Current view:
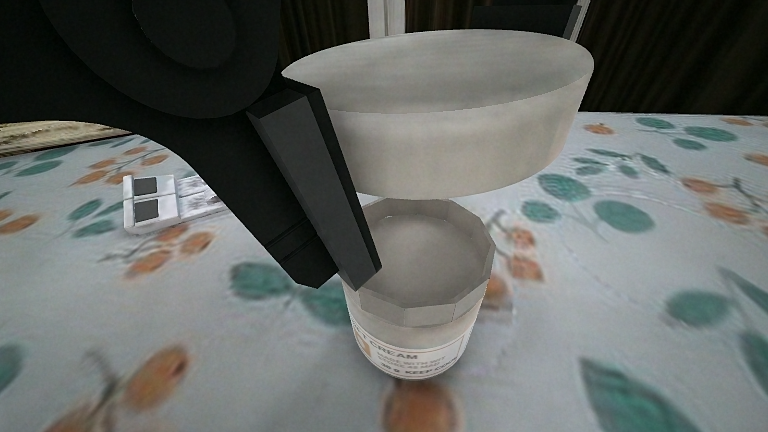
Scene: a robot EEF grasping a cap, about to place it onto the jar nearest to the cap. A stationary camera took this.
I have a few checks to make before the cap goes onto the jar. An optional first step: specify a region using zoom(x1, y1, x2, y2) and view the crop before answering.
zoom(230, 0, 600, 370)
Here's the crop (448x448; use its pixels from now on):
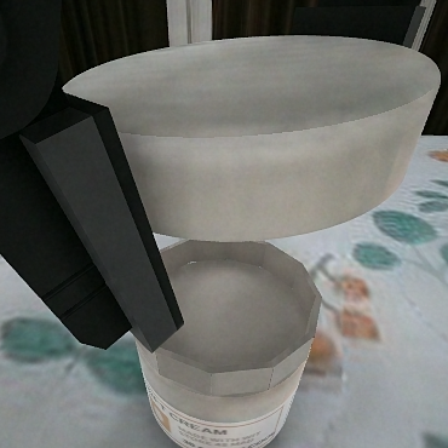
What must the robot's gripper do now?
Tilt the cap's tail end 2.3 deg right and 3.0 deg farther from the camera, pivoting on its leading end. Then slide it straight on.
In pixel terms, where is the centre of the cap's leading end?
(231, 147)
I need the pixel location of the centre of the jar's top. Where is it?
(221, 287)
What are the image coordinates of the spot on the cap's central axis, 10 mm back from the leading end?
(231, 86)
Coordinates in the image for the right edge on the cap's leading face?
(395, 141)
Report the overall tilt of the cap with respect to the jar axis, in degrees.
3.8
